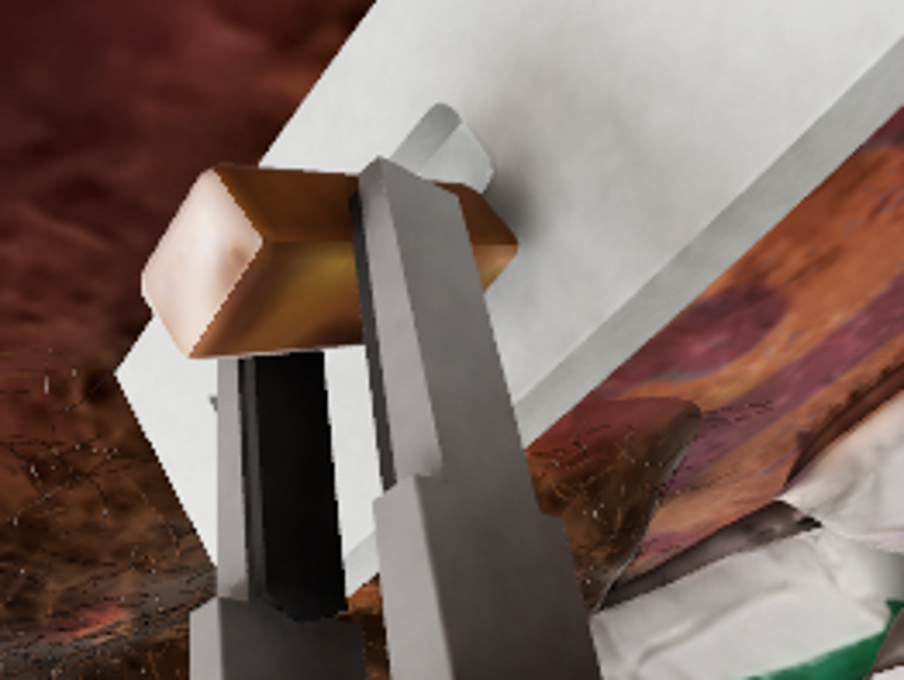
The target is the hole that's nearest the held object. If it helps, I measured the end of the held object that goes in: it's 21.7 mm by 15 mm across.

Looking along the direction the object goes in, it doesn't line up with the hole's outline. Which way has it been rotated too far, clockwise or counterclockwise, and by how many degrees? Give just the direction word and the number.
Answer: counterclockwise 6

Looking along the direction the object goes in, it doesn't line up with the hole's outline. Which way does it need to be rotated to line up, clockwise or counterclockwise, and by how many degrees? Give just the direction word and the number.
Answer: clockwise 6

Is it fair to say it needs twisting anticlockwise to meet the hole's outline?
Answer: No

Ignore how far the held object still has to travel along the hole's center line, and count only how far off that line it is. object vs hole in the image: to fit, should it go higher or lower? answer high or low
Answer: high

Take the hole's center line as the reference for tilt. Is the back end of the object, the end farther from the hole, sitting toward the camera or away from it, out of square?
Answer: Toward the camera

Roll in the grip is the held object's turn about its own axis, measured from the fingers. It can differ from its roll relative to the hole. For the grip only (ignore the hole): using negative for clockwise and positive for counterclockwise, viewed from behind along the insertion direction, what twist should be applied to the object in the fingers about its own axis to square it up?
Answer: -13°

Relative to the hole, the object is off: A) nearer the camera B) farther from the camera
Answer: A

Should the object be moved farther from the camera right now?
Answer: Yes

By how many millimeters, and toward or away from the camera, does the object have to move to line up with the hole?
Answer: 8.0 mm away from the camera.

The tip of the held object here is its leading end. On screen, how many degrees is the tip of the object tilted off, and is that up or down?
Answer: 4°, down
